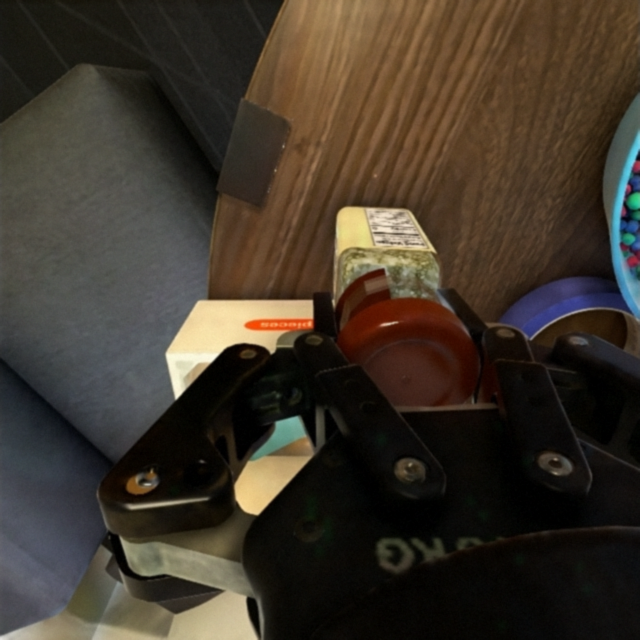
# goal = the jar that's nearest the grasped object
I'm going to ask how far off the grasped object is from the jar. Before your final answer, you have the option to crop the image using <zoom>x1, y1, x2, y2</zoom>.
<zoom>280, 270, 550, 540</zoom>
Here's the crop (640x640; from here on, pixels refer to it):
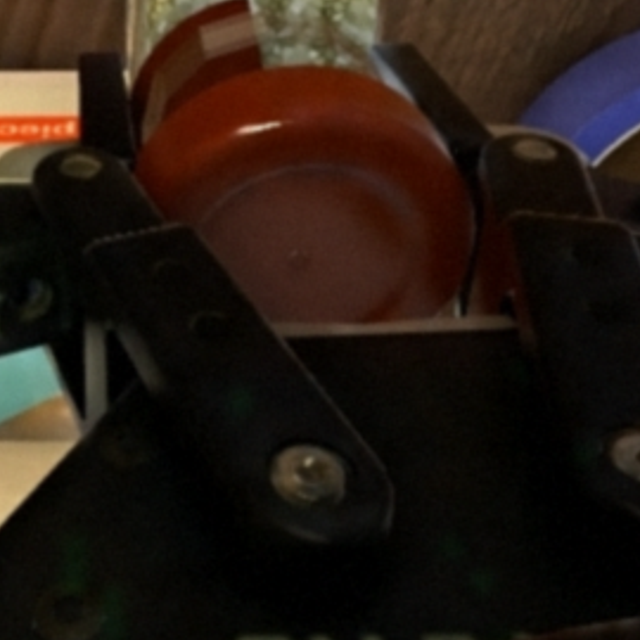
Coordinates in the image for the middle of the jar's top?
(269, 147)
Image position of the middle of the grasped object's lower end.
(282, 207)
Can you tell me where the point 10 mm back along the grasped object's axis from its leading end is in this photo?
(297, 253)
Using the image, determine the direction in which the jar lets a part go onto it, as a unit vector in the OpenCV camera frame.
[0.02, -0.47, 0.88]
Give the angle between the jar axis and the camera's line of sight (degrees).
31
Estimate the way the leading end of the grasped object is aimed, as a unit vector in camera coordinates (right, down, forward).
[-0.04, -0.51, 0.86]
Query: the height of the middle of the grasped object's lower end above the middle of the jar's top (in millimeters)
19.9
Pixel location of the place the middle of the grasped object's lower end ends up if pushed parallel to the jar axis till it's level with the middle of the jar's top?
(264, 136)
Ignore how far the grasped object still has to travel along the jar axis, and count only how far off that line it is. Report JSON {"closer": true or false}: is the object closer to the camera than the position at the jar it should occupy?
{"closer": true}
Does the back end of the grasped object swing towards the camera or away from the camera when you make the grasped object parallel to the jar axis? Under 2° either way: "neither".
towards
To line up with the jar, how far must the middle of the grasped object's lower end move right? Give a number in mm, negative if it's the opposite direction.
0.3
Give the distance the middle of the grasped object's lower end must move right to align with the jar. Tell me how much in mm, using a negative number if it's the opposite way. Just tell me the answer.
0.3
